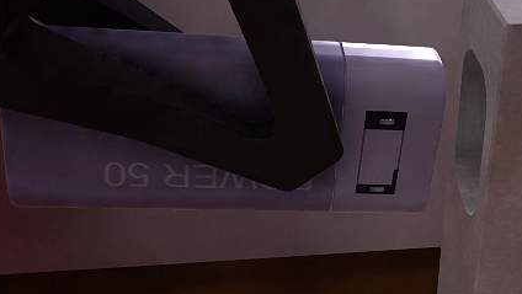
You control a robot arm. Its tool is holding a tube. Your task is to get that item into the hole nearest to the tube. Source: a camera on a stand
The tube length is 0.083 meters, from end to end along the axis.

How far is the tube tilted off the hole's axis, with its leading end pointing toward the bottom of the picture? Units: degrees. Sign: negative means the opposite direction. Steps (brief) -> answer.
Leading end at (427, 131)
50 mm back along its center line: (189, 122)
If it were straight, that would be at (190, 140)
The difference has a component of 17.1 px toward the top of the picture
At about 4.87 px/mm, that's 17.1 / 4.87 = 3.5 mm
Its rear end leans asin(3.5 / 50) = 4° that way, so its leading end points toward the bottom of the picture
So: +4

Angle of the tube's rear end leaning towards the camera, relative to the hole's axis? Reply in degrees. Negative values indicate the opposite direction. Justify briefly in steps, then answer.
If it were straight, the tube would be seen about 79° from end-on
It's seen about 76° from end-on
Its rear end leans 79 - 76 = 3° nearer to the camera, so its leading end points further from the camera
So: +3

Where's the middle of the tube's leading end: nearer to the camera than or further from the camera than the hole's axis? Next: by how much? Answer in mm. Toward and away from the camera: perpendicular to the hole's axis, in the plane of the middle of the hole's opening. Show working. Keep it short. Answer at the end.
Leading end at (427, 131), hole at (469, 133)
Gap along the axis ≈ 10.6 mm
Pushed straight in, it lands at (476, 129)
Its miss has a component of 6.7 px nearer to the camera
Scale that way ≈ 1.08 px/mm
Offset = 6.7 / 1.08 = 6.2 mm
So: nearer, 6.2 mm

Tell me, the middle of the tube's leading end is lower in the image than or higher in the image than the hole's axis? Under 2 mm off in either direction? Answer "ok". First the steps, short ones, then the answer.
Leading end at (427, 131), hole at (469, 133)
Gap along the axis ≈ 10.6 mm
Pushed straight in, it lands at (476, 129)
Its miss has a component of 3.5 px toward the top of the picture
Scale that way ≈ 4.53 px/mm
Offset = 3.5 / 4.53 = 0.8 mm
So: ok

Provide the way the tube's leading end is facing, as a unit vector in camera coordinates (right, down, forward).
[0.98, 0.05, 0.19]

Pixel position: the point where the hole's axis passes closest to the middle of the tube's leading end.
(422, 135)
